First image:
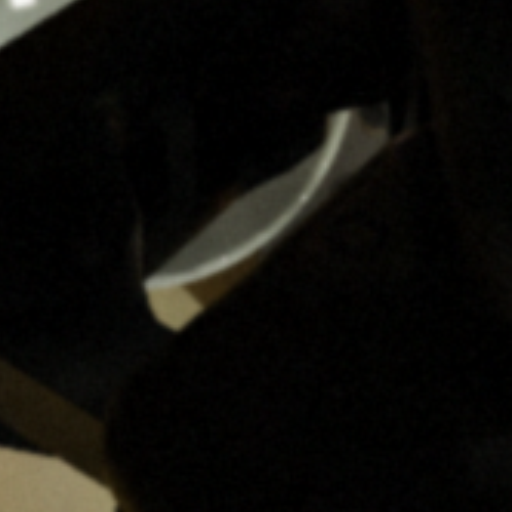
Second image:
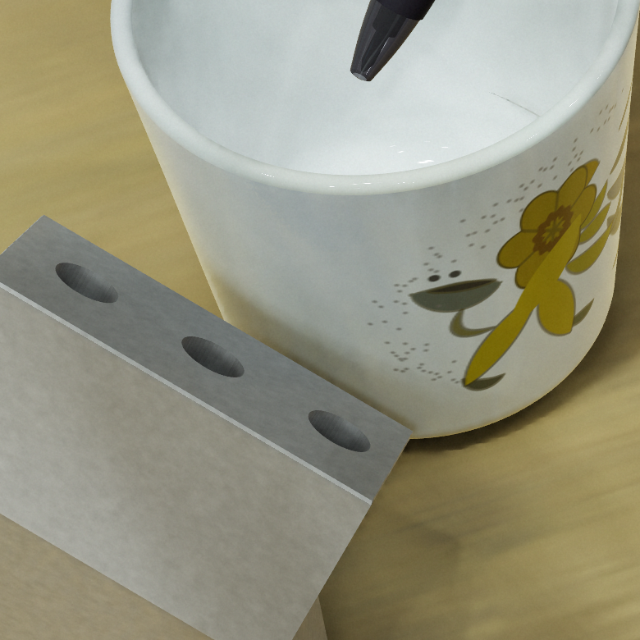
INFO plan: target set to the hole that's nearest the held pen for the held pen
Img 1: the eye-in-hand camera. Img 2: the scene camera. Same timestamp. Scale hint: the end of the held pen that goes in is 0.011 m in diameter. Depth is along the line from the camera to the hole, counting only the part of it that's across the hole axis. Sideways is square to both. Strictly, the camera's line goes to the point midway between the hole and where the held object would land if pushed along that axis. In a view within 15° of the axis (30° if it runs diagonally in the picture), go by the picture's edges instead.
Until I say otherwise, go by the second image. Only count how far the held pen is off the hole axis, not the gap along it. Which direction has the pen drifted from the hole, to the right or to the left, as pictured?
It has drifted to the left.
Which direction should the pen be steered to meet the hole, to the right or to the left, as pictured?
It should be steered to the right.
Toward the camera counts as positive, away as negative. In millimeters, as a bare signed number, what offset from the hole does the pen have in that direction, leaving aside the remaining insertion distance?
-3
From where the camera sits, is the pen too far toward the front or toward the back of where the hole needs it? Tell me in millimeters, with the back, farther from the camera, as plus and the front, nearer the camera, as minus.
+3 mm
